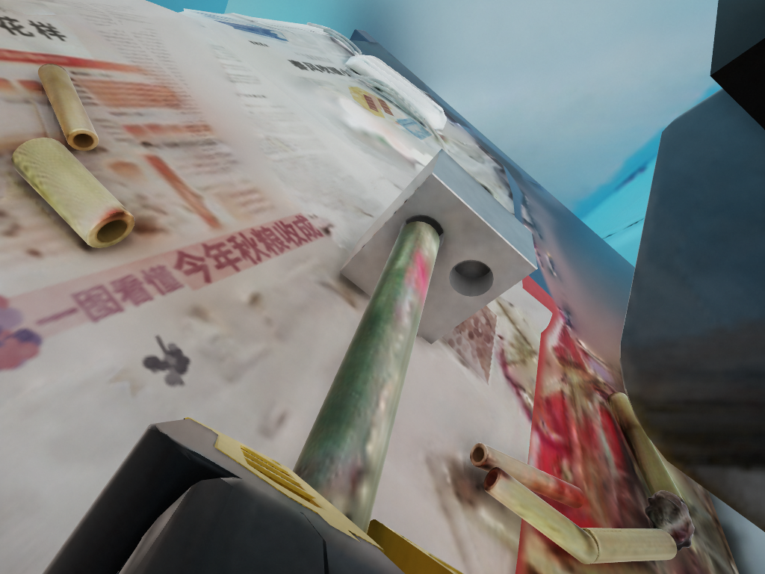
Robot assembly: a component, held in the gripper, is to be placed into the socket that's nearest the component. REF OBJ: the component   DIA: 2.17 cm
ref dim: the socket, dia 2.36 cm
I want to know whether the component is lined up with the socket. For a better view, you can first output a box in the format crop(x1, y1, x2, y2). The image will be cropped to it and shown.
crop(340, 190, 500, 350)
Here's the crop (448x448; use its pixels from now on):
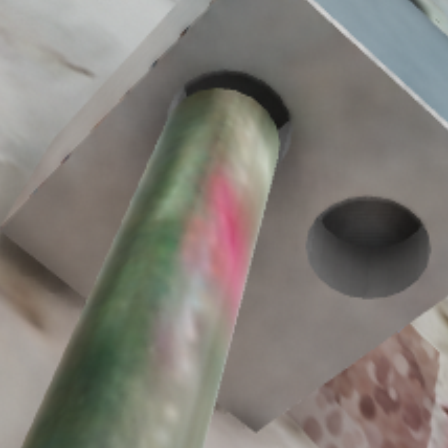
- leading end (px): (221, 141)
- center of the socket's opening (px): (228, 128)
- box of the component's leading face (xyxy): [164, 87, 279, 191]
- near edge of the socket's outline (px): (246, 73)
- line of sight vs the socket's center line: 28 degrees
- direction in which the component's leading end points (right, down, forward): [0.23, -0.54, 0.81]
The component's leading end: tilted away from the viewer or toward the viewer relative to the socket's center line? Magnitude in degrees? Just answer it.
away, 1 degree
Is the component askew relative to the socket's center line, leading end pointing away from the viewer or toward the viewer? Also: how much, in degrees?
away, 1 degree
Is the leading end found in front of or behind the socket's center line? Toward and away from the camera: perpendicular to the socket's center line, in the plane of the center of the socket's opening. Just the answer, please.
behind
